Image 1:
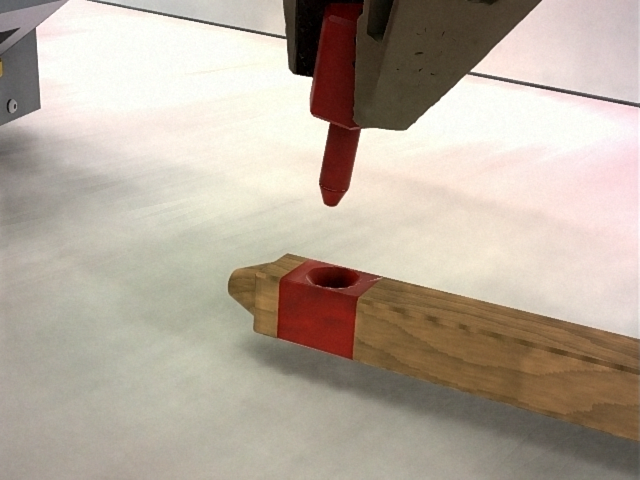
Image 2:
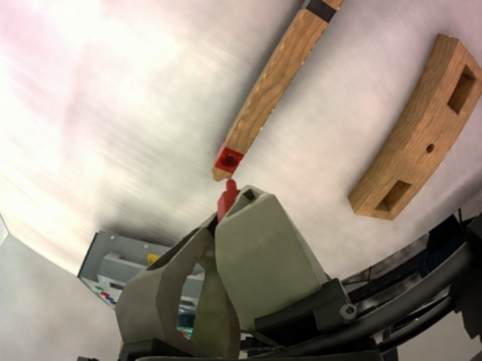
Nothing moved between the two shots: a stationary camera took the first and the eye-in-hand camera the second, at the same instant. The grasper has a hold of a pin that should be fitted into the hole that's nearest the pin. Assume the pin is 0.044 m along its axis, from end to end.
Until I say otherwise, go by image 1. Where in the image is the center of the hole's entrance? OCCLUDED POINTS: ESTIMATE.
[332, 277]
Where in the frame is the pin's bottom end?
[330, 204]
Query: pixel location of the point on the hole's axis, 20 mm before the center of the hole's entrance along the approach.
[338, 196]
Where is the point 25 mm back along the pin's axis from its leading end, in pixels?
[350, 101]
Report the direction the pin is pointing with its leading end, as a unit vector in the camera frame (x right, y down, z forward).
[-0.17, 0.86, 0.48]
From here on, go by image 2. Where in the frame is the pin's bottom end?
[230, 179]
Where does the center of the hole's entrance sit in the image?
[229, 161]
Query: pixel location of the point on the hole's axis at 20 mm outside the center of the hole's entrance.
[227, 178]
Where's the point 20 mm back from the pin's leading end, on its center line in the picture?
[232, 198]
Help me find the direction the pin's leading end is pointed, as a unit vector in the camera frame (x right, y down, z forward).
[-0.11, -0.56, 0.82]
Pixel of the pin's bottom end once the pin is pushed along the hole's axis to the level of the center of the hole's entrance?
[232, 163]
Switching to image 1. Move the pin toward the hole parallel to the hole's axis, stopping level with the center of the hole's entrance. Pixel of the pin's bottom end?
[325, 280]
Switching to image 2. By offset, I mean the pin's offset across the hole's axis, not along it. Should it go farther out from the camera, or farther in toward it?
Farther in toward the camera, 1.6 mm.
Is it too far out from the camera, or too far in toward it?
Too far out from the camera, 1.6 mm.
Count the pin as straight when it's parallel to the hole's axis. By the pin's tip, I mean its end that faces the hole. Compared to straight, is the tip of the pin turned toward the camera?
No
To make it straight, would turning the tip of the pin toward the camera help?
Yes
